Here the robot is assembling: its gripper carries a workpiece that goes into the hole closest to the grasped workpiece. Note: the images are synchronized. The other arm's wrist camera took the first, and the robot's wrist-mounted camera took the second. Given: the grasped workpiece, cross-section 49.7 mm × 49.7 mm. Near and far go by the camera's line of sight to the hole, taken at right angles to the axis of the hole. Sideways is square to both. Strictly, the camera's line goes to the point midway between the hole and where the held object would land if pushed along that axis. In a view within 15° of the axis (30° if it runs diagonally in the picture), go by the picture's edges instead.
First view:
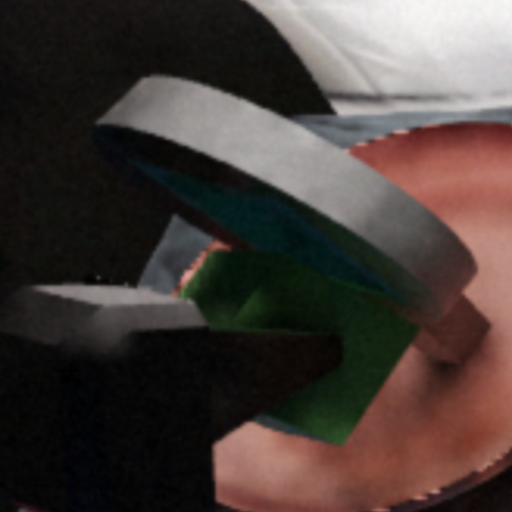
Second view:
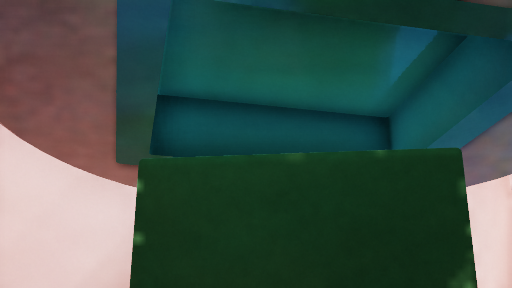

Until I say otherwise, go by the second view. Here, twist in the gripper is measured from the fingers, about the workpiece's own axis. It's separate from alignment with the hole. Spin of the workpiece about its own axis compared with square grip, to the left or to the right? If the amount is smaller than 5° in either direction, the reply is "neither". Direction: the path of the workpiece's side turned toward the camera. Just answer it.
Left
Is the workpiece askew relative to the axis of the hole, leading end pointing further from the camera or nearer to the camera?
Nearer
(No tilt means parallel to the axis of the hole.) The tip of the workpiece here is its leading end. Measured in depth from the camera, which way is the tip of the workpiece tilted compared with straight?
Toward the camera
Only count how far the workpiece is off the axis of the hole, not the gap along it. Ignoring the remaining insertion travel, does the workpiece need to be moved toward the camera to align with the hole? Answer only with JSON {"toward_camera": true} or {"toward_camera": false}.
{"toward_camera": true}
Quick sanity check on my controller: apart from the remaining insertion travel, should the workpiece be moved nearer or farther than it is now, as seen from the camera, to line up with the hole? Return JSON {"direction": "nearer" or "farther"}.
{"direction": "nearer"}
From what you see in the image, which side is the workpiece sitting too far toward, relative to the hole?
The left
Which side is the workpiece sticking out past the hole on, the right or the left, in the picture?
left
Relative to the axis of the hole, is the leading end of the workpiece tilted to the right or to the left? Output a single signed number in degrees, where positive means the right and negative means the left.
0
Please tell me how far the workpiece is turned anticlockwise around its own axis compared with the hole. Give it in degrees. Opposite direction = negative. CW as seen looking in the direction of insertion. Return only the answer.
20
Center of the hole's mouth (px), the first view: (278, 237)
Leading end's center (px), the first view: (320, 288)
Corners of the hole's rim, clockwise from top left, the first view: (156, 174), (281, 209), (388, 293), (276, 261)
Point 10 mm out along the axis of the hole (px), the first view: (258, 259)
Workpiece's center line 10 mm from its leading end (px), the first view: (303, 311)
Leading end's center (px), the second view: (302, 192)
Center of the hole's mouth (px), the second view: (314, 110)
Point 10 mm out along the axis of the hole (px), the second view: (316, 167)
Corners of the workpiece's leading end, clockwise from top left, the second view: (137, 157), (462, 145), (418, 217), (202, 221)
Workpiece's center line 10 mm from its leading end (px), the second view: (304, 244)
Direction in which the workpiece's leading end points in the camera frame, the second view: [0.00, -0.94, 0.33]
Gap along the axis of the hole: 6.9 mm
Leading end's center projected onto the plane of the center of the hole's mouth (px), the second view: (301, 159)
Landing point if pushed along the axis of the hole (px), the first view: (333, 273)
